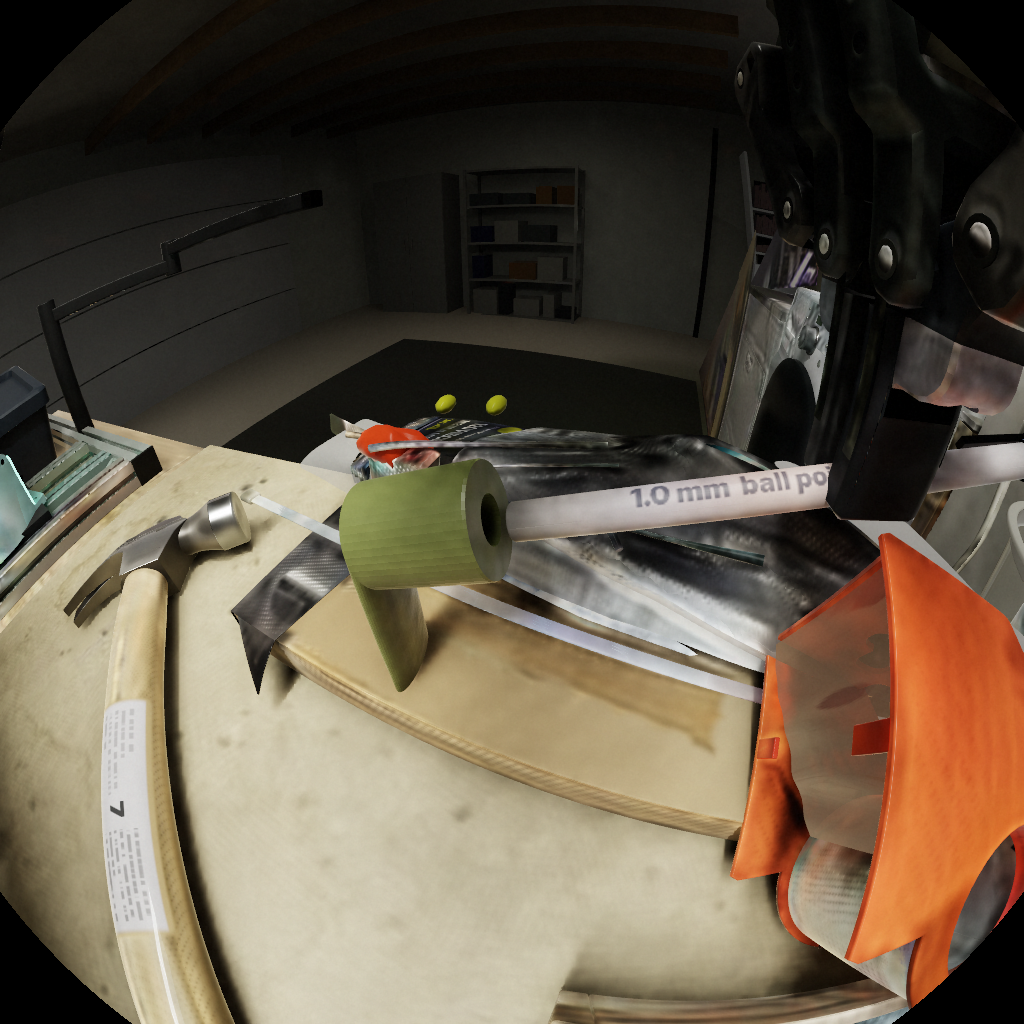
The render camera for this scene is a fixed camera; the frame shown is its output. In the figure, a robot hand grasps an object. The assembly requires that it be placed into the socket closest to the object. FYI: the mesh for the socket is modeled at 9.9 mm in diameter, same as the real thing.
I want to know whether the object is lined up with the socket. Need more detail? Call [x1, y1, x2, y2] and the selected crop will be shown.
[430, 430, 610, 610]
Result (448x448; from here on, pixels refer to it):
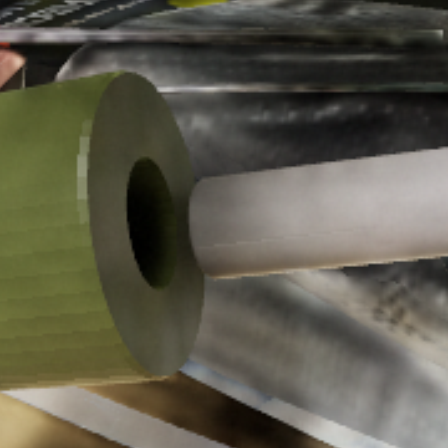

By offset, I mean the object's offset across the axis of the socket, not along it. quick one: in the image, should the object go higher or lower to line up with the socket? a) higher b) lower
a

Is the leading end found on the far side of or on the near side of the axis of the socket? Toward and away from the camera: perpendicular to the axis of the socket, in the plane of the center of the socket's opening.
far side

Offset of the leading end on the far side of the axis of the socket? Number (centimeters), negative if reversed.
0.86

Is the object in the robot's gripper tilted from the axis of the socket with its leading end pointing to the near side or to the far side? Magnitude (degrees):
0°
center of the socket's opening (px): (153, 223)
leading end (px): (204, 229)
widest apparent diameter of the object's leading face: 101 px
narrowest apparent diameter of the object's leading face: 33 px
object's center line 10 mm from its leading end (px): (325, 215)
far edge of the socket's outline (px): (176, 220)
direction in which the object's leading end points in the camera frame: [-0.94, 0.11, 0.32]
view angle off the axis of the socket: 69°
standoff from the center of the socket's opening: 0.10 cm
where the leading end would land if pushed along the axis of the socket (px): (192, 230)
